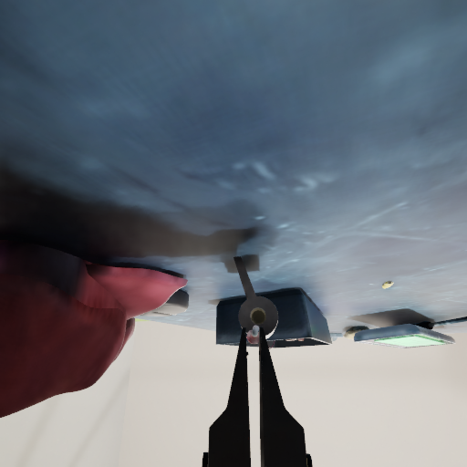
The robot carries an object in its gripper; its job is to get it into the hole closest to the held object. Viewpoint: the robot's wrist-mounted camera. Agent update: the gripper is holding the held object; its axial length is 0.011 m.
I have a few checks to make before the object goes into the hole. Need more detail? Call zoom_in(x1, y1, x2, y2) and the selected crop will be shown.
zoom_in(190, 300, 300, 410)
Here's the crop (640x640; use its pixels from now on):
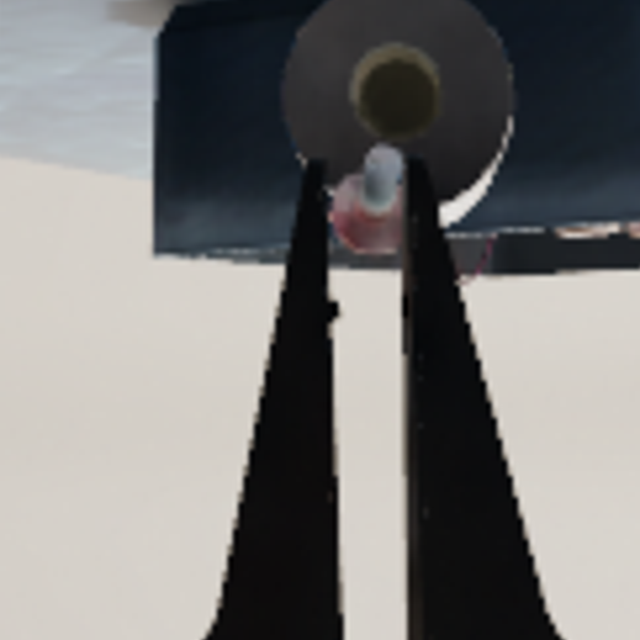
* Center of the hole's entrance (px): (397, 92)
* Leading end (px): (369, 221)
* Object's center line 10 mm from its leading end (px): (383, 166)
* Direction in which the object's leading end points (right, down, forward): [-0.04, 0.64, 0.77]
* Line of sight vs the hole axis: 7°
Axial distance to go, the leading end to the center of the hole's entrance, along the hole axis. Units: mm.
Can't tell exactly from nearly end-on: roughly 0 to 11 mm. A look from the side would settle it.
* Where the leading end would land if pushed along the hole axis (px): (371, 223)
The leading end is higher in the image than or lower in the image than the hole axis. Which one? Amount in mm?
Lower, 9 mm
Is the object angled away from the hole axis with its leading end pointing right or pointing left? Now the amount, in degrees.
Left, 8°
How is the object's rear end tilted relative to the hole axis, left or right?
Right
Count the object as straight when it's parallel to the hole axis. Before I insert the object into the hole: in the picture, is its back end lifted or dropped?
Lifted
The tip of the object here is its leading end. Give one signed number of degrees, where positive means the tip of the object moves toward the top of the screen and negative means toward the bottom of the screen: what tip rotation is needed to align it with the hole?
18
